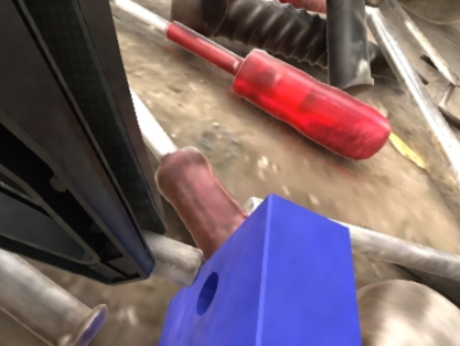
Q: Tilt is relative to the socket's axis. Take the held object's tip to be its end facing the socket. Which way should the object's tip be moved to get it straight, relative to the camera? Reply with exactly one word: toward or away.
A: away

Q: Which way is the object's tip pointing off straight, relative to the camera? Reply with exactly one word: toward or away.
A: toward

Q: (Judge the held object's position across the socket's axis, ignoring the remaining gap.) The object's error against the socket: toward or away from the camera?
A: Toward

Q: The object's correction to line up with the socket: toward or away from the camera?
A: Away

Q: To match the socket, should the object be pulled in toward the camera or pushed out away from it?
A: Pushed out

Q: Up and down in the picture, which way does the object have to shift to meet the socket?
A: Down

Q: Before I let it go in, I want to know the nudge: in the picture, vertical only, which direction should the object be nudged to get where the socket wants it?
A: Down

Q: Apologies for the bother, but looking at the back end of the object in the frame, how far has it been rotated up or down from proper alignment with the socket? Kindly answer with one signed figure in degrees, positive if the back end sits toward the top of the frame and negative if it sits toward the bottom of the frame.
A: -2.3°
